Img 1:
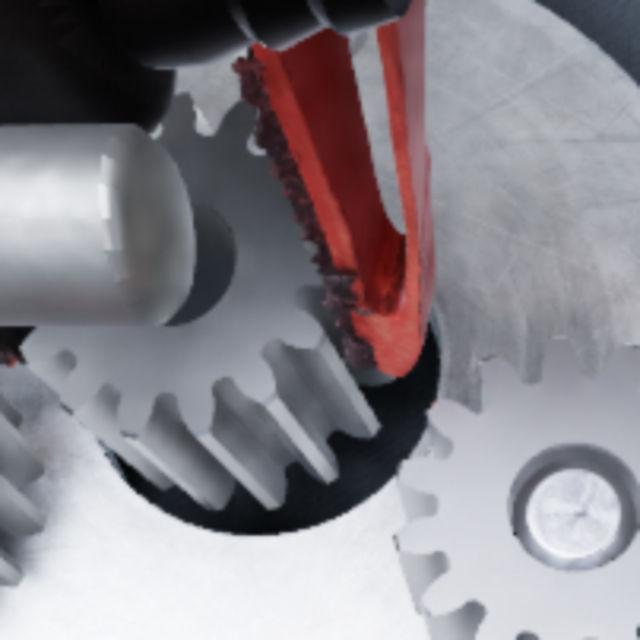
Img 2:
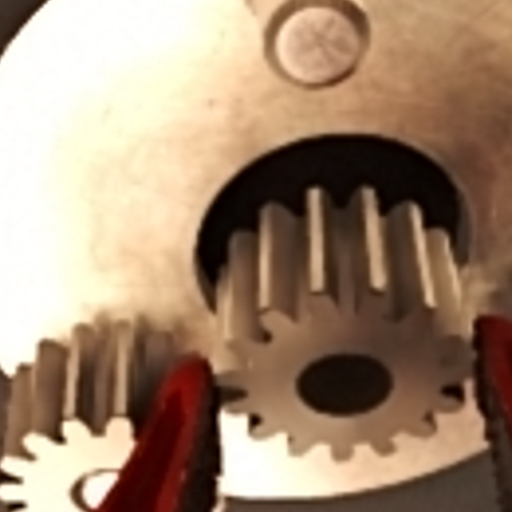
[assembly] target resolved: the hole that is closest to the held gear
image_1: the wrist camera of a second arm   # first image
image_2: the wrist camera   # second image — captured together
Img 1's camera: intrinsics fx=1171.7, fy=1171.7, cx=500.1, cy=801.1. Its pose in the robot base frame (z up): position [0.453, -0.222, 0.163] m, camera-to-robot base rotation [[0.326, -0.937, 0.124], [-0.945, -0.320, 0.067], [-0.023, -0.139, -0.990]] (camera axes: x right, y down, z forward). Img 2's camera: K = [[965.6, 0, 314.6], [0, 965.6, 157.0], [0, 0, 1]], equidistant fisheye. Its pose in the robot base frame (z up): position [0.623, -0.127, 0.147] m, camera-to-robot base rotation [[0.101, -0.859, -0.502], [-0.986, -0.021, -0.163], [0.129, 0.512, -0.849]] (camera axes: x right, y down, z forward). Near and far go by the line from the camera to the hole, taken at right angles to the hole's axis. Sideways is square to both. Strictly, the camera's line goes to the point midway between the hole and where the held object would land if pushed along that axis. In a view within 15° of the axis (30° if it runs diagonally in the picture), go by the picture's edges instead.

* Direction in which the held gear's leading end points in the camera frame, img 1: [0.14, 0.09, 0.99]
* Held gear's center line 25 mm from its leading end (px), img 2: (344, 383)
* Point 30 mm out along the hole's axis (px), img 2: (363, 368)
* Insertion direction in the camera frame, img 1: [0.02, 0.14, 0.99]
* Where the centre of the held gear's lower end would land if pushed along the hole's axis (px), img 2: (334, 265)
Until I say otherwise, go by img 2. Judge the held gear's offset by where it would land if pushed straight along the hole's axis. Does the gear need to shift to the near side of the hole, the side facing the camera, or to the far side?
near
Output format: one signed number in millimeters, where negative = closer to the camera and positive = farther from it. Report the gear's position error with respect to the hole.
2.2
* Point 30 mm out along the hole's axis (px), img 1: (203, 231)
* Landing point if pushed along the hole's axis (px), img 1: (256, 377)
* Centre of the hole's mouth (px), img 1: (261, 363)
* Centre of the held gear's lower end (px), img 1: (250, 363)
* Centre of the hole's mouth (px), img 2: (335, 255)
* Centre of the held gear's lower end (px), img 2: (338, 278)
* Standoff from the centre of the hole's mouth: 4.0 mm
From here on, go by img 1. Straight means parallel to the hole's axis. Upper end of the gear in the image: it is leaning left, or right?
left
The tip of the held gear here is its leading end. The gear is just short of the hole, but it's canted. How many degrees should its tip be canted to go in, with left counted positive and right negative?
+7°
